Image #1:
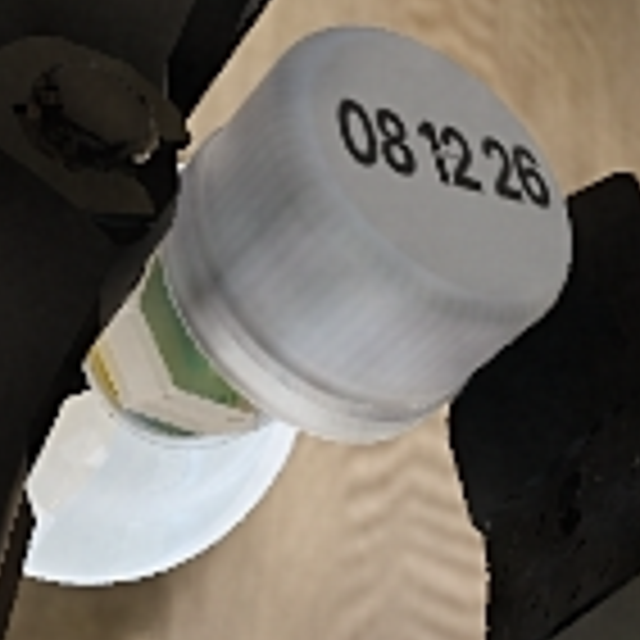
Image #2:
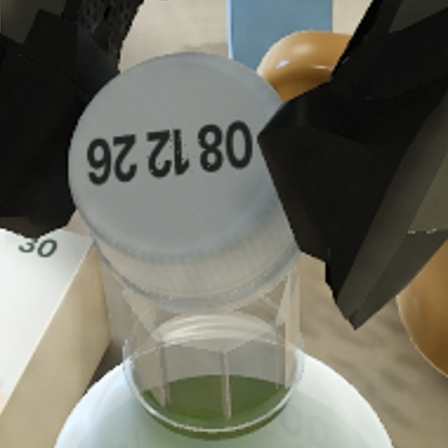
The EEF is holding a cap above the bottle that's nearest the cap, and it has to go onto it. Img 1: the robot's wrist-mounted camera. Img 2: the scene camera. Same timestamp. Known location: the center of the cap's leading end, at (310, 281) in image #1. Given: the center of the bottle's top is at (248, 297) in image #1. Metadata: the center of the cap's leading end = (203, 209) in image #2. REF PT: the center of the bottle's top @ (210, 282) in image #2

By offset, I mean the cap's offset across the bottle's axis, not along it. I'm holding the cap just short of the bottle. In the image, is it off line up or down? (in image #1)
down

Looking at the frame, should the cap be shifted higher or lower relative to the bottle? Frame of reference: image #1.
Higher
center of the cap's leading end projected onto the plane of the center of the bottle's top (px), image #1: (250, 304)
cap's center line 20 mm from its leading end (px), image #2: (178, 155)
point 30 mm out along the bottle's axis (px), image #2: (200, 138)
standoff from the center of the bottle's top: 0.015 m

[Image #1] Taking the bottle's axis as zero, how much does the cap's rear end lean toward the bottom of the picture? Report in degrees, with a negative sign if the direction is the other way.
-17

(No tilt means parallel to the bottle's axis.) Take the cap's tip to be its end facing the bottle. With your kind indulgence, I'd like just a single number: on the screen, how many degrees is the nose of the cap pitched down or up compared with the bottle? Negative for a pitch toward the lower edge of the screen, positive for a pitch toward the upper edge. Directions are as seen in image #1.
-17°
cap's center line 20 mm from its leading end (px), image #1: (431, 158)
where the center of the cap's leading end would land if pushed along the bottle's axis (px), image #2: (208, 279)

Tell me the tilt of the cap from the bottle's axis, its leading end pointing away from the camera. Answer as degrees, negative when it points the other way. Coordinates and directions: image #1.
-16

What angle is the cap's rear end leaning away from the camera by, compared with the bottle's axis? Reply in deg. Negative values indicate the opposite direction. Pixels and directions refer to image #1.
+16
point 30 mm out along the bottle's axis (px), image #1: (380, 246)

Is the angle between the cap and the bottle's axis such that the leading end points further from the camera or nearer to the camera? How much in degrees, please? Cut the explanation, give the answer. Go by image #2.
further, 22 deg

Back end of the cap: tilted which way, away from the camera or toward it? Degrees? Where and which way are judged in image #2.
Toward the camera, 22°

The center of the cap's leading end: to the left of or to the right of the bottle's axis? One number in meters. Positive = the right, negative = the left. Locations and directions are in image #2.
0.000
